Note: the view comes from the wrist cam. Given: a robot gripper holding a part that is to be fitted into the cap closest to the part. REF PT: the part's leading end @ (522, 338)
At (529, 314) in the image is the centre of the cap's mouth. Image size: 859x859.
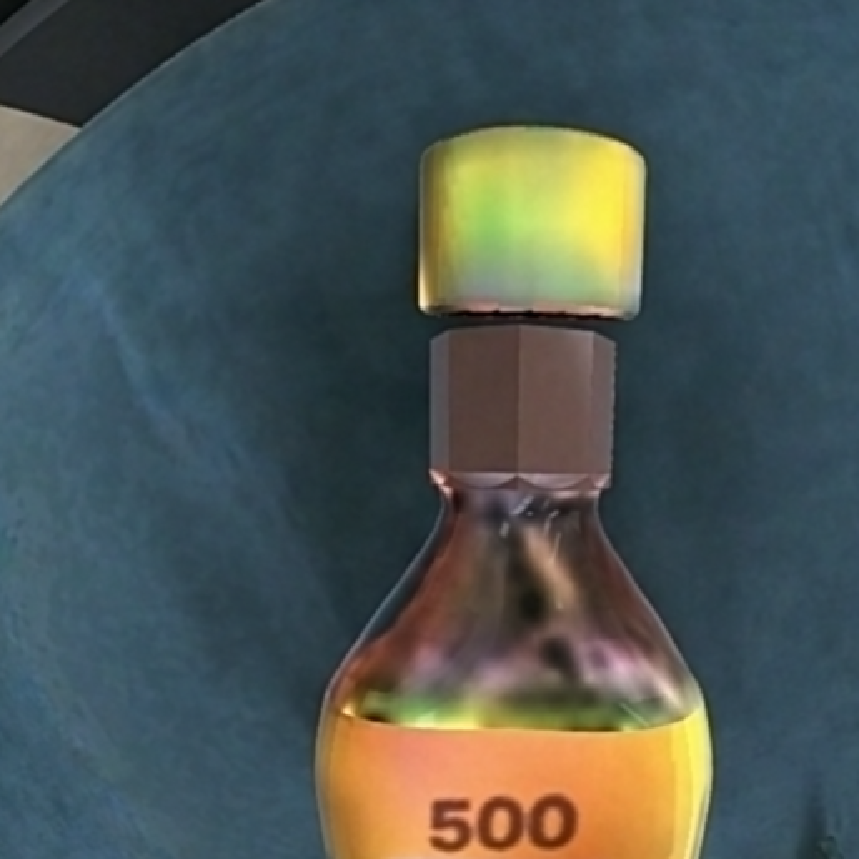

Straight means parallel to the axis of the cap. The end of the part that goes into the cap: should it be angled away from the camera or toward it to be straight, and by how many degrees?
Toward the camera, 8.4°
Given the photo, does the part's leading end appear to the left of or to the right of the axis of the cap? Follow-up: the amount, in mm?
left, 0.9 mm
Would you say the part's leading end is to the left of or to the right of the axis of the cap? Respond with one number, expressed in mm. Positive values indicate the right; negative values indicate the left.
-0.9
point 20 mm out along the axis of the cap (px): (525, 436)
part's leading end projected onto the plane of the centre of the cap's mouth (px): (523, 313)
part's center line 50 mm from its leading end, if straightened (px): (515, 631)
